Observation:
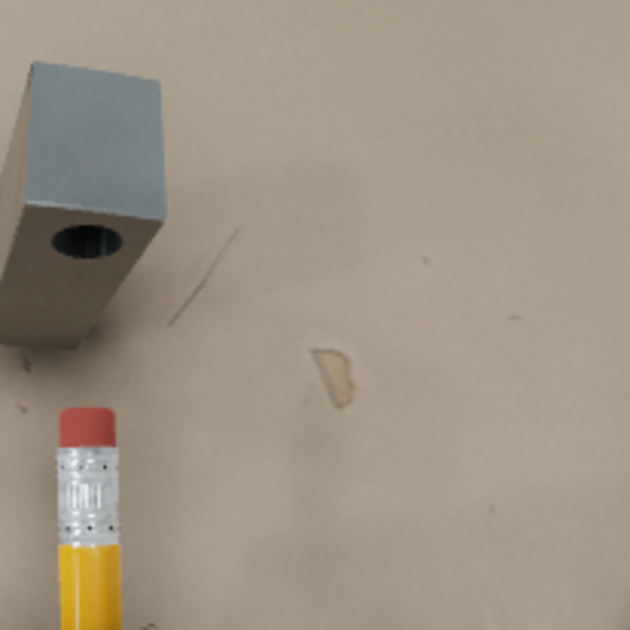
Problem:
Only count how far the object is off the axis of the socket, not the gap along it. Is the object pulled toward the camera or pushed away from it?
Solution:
pulled
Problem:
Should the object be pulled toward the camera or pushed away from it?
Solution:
pushed
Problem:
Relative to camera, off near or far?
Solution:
Near
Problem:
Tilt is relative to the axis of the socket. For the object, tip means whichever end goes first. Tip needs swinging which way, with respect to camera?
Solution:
Away from the camera.
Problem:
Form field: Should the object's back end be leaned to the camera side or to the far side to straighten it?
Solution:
The back end should be leaned 8.9° to the camera side.
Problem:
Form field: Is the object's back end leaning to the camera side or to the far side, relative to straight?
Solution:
The back end leans 8.9° to the far side.
